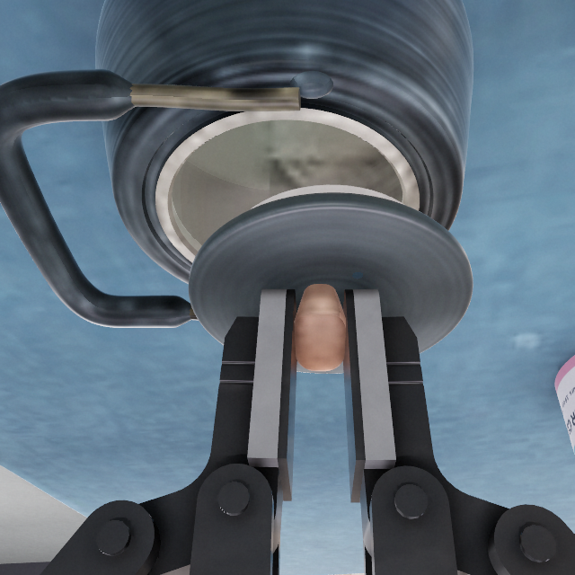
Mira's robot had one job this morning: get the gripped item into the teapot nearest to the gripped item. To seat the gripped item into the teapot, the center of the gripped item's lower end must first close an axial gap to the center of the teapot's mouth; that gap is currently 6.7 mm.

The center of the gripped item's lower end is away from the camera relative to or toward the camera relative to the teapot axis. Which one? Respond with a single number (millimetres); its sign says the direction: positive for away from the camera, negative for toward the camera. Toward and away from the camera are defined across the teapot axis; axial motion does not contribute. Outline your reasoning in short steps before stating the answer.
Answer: Leading end at (328, 260), teapot at (287, 216)
Gap along the axis ≈ 6.7 mm
Pushed straight in, it lands at (327, 238)
Its miss has a component of 23.1 px away from the camera
Scale that way ≈ 2.89 px/mm
Offset = 23.1 / 2.89 = 8.0 mm
So: 8.0
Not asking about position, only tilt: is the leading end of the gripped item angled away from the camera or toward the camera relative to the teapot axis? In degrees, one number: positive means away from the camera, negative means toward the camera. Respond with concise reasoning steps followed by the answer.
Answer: If it were straight, the gripped item would be seen about 51° from end-on
It's seen about 50° from end-on
Its rear end leans 51 - 50 = 1° toward the camera, so its leading end points away from the camera
So: 1
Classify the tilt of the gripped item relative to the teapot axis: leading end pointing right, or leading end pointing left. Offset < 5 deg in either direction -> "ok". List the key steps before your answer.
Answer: Leading end at (328, 260)
20 mm back along its center line: (329, 333)
If it were straight, that would be at (330, 334)
The difference has a component of 1.3 px left
At about 4.73 px/mm, that's 1.3 / 4.73 = 0.3 mm
Its rear end leans asin(0.3 / 20) = 1° that way, so its leading end points right
So: ok
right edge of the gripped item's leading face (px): (433, 260)
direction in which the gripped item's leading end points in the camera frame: [0.03, -0.79, 0.61]
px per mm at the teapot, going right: 4.4
